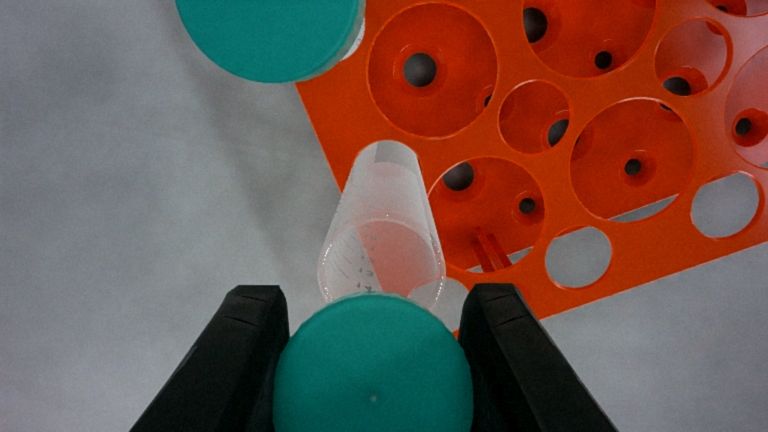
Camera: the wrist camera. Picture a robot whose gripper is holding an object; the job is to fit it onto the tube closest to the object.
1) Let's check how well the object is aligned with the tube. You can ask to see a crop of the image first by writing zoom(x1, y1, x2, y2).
zoom(160, 32, 560, 432)
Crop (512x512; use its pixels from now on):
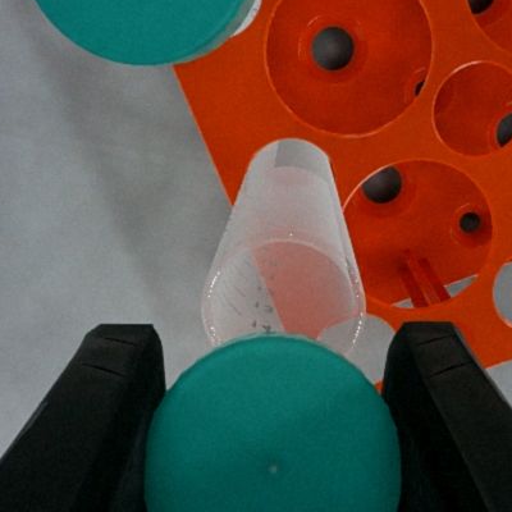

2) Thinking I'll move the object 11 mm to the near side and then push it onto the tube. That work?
No. Swing the object's back end 23° to the far side, pivoting on its leading end. Then make that move, and guide it straight on.
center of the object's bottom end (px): [273, 446]
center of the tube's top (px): [283, 310]
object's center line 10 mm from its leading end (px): [272, 468]
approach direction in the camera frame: [0.01, -0.27, 0.96]
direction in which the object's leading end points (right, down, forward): [-0.01, 0.12, 0.99]
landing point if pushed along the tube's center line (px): [275, 405]
